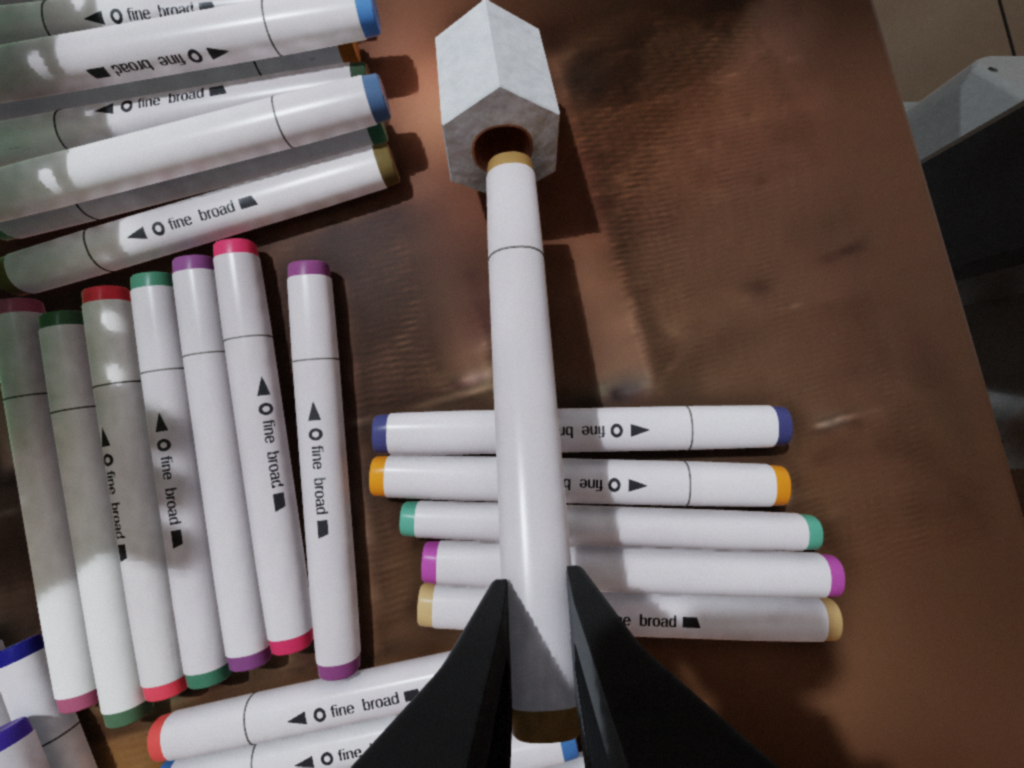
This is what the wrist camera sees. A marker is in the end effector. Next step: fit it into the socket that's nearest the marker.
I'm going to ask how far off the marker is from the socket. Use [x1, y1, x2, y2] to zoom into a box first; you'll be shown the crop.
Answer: [350, 80, 620, 350]
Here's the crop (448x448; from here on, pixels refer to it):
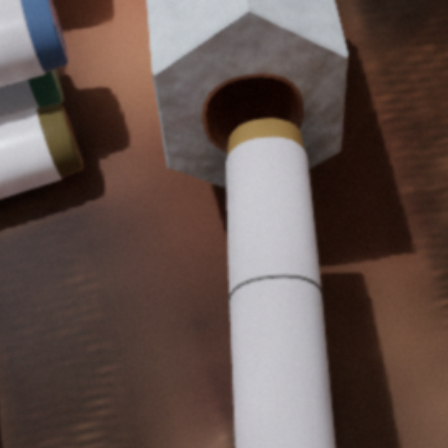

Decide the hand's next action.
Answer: Tilt the marker's rear end 4.3 deg to the right and 5.1 deg nearer to the camera, pivoting on its leading end. Shift the marker 1.5 mm to the left and 4.6 mm nearer to the camera. Then guide it straight in.
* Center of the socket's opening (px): (253, 116)
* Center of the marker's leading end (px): (265, 142)
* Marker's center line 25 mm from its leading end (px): (272, 249)
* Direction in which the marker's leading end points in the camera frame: [-0.05, -0.93, 0.37]
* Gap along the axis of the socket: 1.9 mm
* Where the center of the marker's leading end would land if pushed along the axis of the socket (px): (264, 135)
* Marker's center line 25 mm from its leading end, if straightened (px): (281, 239)
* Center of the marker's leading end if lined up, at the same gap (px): (254, 122)
